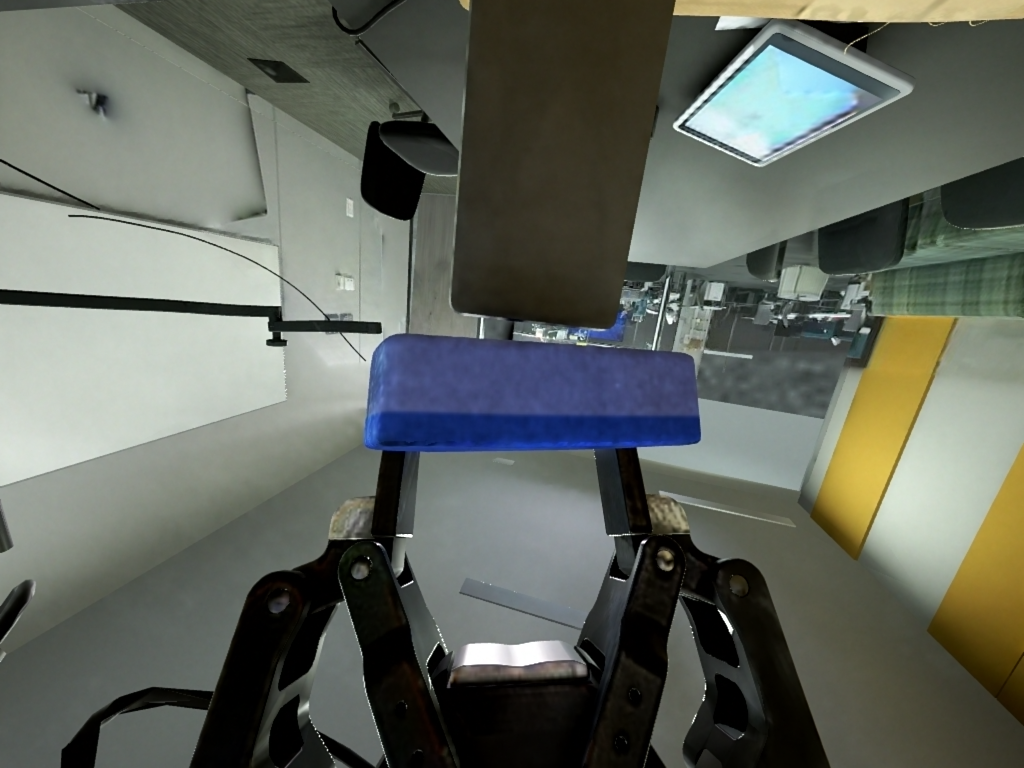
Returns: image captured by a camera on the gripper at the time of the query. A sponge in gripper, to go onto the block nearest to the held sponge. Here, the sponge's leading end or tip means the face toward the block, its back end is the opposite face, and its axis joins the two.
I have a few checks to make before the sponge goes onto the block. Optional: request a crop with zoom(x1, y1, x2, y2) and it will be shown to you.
zoom(210, 190, 760, 740)
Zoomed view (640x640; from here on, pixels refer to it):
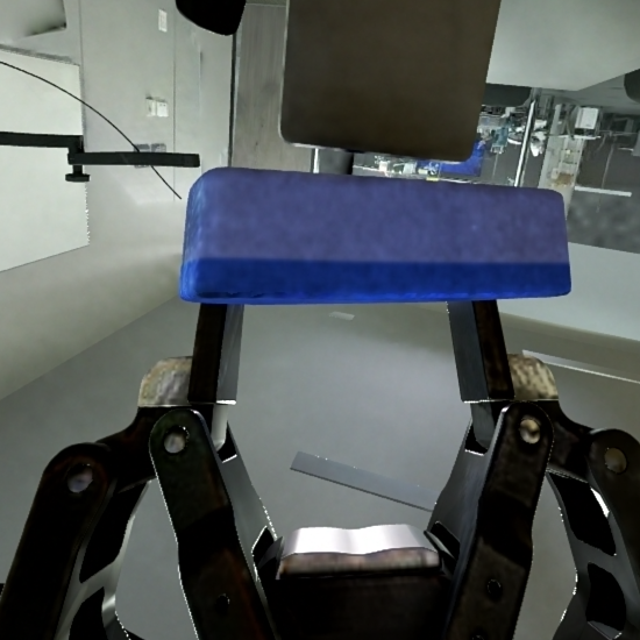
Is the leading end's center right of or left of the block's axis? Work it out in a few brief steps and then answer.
Leading end at (352, 234), block at (369, 152)
Gap along the axis ≈ 24.6 mm
Pushed straight on, it lands at (362, 151)
Its miss has a component of 7.2 px left
Scale that way ≈ 3.5 px/mm
Offset = 7.2 / 3.5 = 2.1 mm
=> Left
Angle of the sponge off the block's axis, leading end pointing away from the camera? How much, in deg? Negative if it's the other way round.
26
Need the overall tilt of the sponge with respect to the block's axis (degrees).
27 degrees
